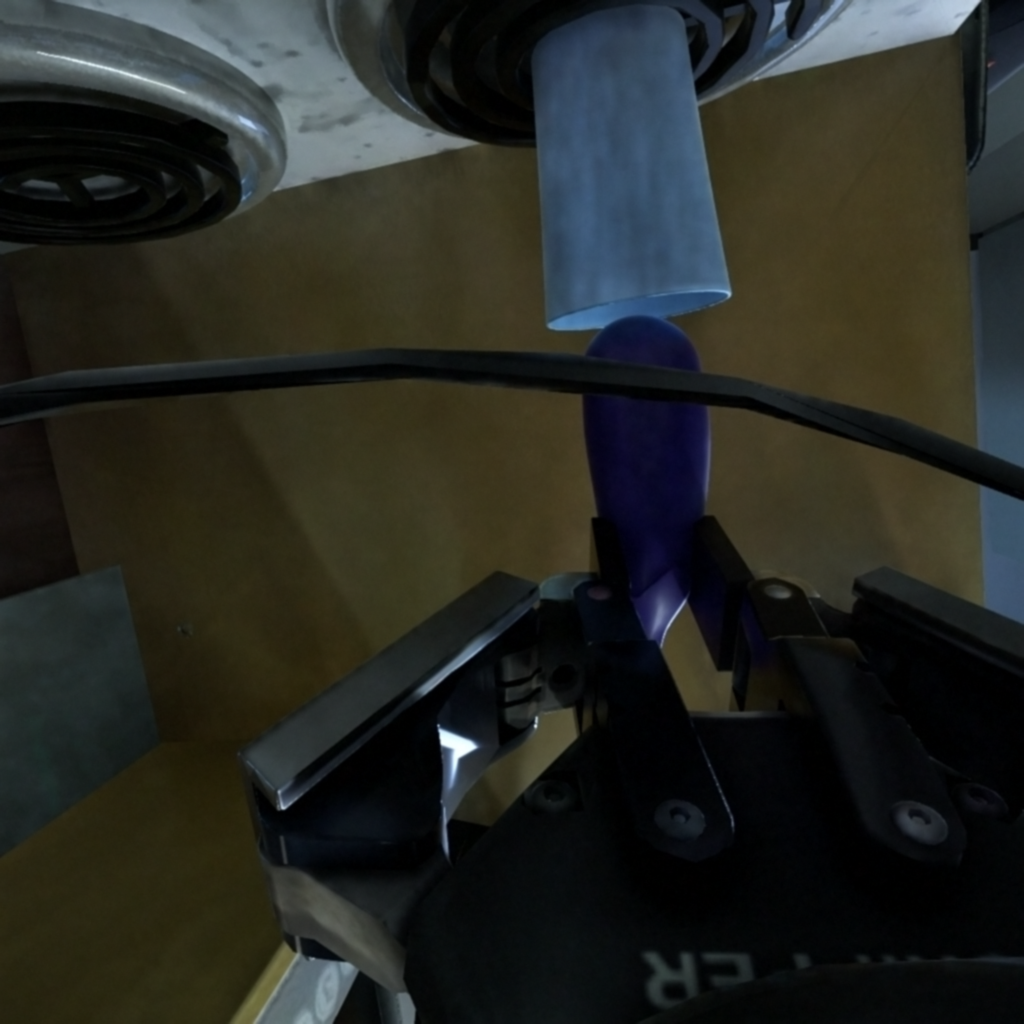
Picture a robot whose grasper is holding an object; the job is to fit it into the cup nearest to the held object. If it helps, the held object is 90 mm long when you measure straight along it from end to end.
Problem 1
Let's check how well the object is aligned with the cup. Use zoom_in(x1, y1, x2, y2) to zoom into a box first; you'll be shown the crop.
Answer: zoom_in(400, 80, 900, 580)
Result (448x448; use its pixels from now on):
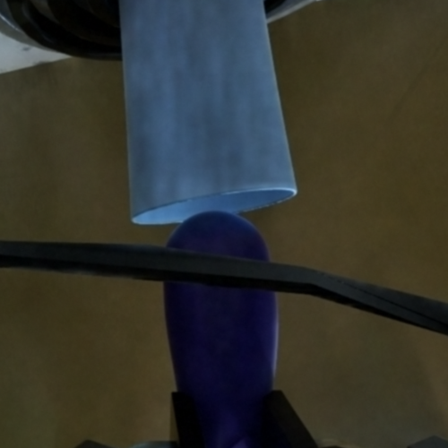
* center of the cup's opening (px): [211, 208]
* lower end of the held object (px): [210, 213]
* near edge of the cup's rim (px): [210, 196]
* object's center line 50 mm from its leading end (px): [224, 385]
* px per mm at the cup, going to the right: 3.4
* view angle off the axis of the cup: 83°
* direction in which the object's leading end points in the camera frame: [-0.07, -1.00, 0.06]
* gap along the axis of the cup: 2.0 mm
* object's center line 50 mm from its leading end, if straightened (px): [229, 383]
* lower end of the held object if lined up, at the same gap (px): [212, 215]
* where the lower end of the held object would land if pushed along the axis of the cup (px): [209, 205]

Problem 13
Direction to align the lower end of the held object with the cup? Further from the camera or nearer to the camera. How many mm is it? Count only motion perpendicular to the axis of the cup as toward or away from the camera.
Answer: Hard to tell from this view: somewhere between 2.0 mm nearer and 8.0 mm further. I'd look again from closer, or from another side.

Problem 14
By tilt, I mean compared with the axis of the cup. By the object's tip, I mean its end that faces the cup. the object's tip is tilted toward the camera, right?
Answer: no

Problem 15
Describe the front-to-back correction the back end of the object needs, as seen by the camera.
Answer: Leaning away from the camera

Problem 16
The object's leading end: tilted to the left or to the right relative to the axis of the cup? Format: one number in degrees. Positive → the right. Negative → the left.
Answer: 2

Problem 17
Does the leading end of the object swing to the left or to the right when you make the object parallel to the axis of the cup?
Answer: left
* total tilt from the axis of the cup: 12°
